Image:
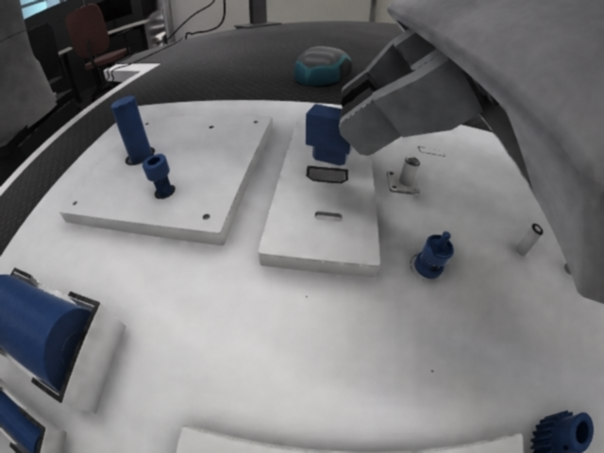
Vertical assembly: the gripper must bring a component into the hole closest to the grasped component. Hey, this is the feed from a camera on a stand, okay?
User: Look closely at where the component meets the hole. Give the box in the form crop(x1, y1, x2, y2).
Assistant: crop(280, 80, 390, 190)
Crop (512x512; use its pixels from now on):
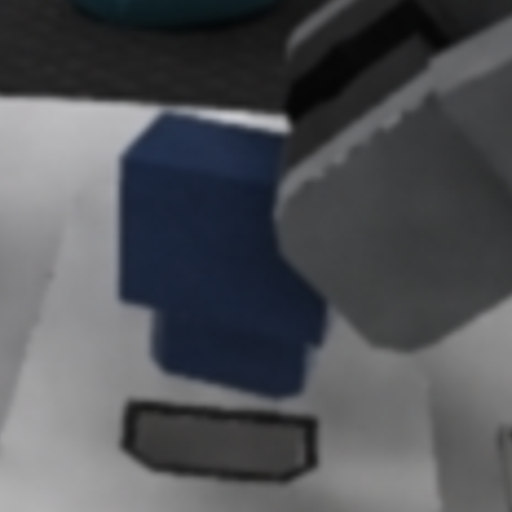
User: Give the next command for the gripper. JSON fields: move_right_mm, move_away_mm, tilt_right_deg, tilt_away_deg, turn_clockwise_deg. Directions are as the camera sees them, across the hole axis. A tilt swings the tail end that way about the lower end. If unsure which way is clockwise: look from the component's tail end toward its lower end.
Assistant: {"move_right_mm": -0.3, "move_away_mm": -0.3, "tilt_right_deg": 1, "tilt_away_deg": 1, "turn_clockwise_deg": -15}
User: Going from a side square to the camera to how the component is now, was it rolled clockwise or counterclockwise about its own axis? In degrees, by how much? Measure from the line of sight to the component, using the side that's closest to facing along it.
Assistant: Clockwise, 15 degrees
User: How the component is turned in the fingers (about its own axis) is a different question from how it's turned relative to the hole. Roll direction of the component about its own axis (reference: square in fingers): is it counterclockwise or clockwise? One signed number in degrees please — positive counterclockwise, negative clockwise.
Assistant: -14
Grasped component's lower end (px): (230, 366)
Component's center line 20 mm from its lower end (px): (243, 196)
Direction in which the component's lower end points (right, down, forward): [0.00, 0.66, 0.75]
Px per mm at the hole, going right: 9.3
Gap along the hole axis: 9.7 mm
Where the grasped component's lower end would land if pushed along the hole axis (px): (223, 440)
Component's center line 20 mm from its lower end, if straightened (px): (246, 195)
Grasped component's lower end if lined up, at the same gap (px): (227, 368)
